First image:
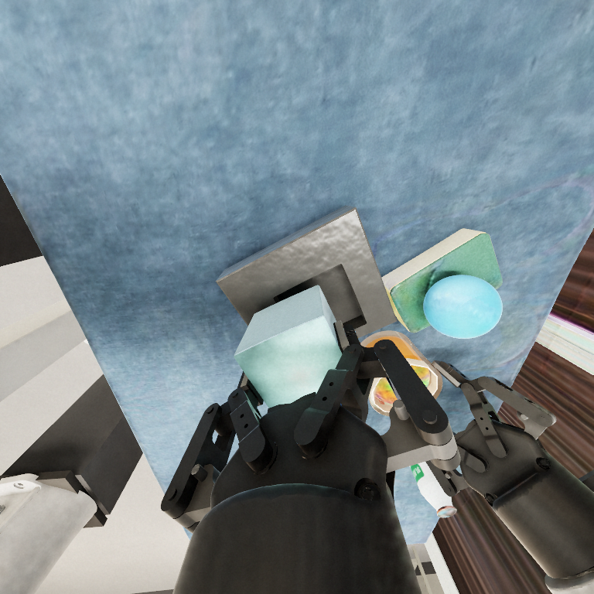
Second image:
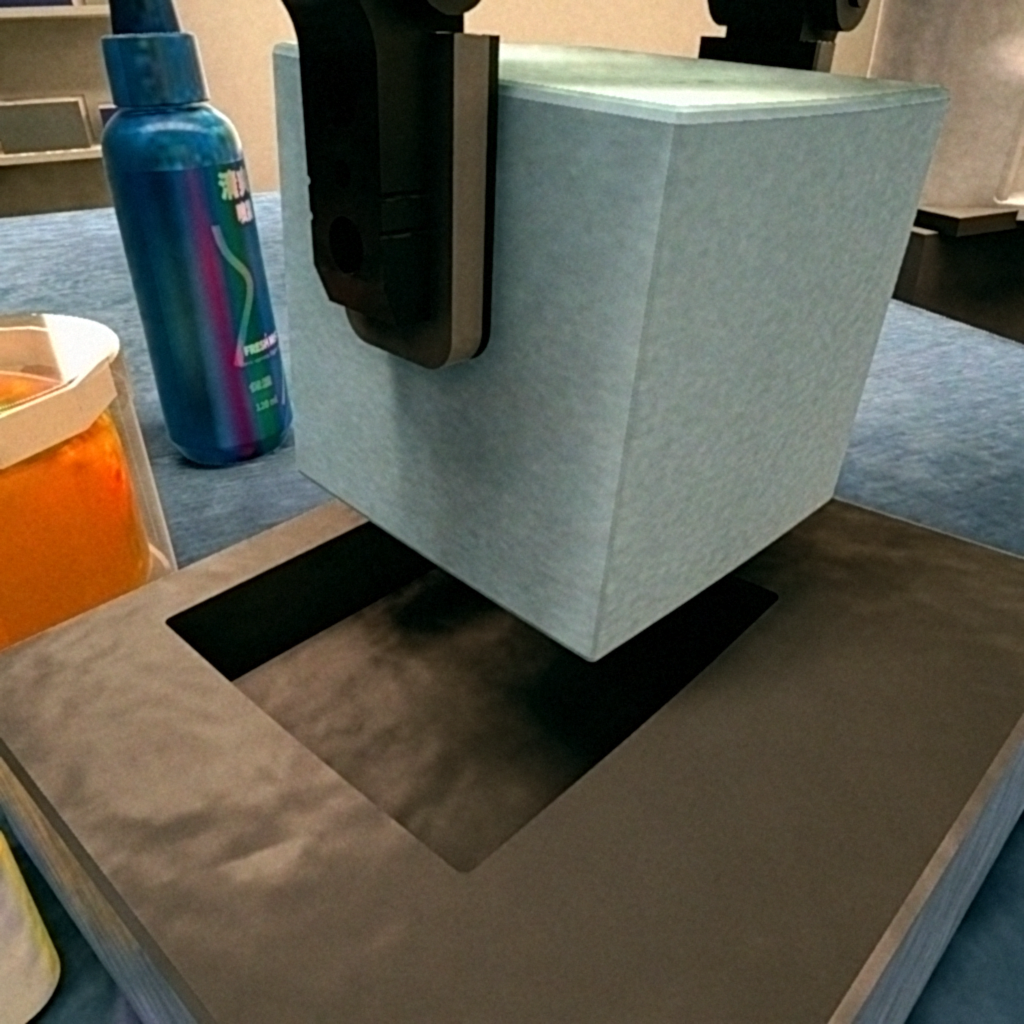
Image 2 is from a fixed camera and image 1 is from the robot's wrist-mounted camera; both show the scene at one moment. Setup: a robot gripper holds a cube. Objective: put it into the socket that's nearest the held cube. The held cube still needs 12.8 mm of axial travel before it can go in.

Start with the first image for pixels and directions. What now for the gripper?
Tilt the cube's tail end 4 degrees to the right and 4 degrees away from the viewer, pivoting on its leading end. Shift the cube 0.0251 m to the right and 0.0069 m toward the viewer. Then guide it straight in.
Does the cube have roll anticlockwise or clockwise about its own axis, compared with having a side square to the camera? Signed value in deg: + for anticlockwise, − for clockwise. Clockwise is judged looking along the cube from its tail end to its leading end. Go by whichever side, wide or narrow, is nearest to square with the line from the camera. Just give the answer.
27
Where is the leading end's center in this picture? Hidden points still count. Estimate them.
(301, 328)
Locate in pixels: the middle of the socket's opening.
(322, 310)
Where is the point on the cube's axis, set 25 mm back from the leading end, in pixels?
(300, 341)
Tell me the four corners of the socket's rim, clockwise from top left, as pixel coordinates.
(272, 297), (341, 262), (367, 323), (305, 351)
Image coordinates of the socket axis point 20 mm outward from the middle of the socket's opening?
(325, 320)
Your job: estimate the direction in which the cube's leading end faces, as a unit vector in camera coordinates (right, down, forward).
[0.03, -0.37, 0.93]
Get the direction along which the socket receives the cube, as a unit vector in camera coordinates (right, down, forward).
[-0.06, -0.42, 0.91]
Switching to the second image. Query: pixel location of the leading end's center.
(566, 488)
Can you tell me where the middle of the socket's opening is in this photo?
(471, 610)
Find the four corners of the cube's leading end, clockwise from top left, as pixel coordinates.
(289, 474), (550, 383), (836, 502), (593, 671)
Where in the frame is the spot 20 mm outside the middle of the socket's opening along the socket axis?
(463, 508)
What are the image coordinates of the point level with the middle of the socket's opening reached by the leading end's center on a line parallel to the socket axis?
(566, 548)
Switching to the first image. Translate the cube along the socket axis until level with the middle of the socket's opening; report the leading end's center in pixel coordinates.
(300, 321)
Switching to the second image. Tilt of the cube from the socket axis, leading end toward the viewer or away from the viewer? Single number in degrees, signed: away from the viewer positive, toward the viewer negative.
1
